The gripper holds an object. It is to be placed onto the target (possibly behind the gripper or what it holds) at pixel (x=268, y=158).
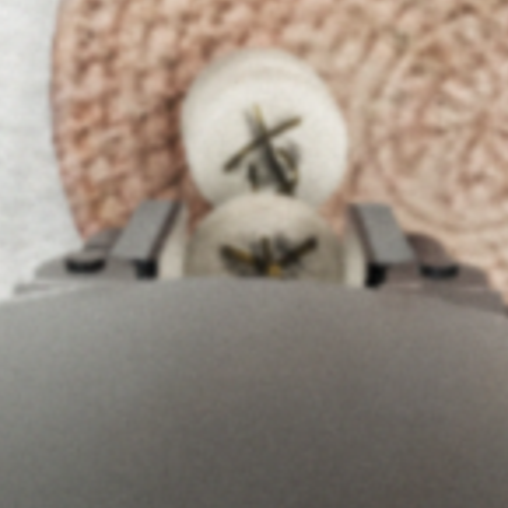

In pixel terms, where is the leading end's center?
(264, 270)
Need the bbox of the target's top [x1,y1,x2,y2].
[190, 83, 347, 226]
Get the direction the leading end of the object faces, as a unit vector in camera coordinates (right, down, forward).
[-0.04, -0.29, 0.96]
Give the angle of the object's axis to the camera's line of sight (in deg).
16 degrees
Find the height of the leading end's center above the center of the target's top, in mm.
8 mm
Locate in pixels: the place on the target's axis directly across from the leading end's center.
(271, 180)
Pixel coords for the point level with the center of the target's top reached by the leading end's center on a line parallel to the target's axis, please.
(262, 245)
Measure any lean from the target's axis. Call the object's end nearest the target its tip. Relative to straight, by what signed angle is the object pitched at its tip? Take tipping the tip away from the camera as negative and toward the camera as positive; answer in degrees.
-14°
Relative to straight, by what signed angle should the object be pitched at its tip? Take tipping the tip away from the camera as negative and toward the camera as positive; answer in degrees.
+14°
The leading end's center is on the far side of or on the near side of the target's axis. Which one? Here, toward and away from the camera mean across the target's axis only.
far side
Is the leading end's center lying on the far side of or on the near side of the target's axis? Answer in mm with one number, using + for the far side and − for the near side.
+16
